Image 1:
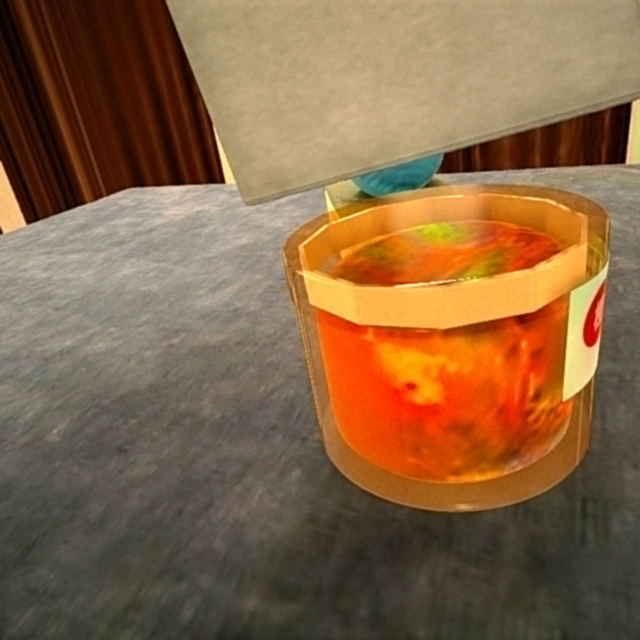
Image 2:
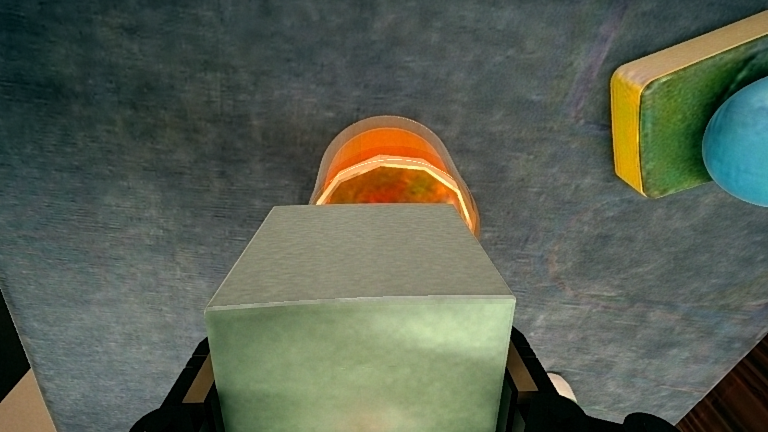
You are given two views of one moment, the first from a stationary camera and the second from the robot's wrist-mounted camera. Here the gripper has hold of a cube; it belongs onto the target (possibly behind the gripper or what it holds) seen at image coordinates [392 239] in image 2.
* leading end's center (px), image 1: [437, 130]
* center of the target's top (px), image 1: [434, 222]
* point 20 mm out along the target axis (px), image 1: [429, 147]
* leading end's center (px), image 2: [365, 281]
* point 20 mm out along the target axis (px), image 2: [395, 265]
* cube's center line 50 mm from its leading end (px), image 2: [365, 367]
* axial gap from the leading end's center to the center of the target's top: 25.6 mm
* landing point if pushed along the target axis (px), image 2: [365, 246]
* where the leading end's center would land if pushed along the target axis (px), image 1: [444, 237]
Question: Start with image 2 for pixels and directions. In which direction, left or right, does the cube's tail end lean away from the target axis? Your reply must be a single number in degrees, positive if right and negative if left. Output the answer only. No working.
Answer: 0.5
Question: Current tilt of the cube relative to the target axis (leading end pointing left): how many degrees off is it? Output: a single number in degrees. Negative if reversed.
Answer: 0.5
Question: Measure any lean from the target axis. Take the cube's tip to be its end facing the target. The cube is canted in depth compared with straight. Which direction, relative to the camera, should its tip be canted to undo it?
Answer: Toward the camera
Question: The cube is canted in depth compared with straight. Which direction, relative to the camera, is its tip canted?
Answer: Away from the camera
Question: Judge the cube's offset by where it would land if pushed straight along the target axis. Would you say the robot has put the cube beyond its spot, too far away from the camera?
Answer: Yes
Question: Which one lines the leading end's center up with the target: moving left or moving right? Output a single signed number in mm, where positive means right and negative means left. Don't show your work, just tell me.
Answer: 13.0
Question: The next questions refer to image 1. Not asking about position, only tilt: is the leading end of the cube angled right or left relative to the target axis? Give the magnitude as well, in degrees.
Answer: right, 9.3°
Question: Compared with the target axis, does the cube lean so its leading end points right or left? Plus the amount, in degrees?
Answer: right, 9.3°
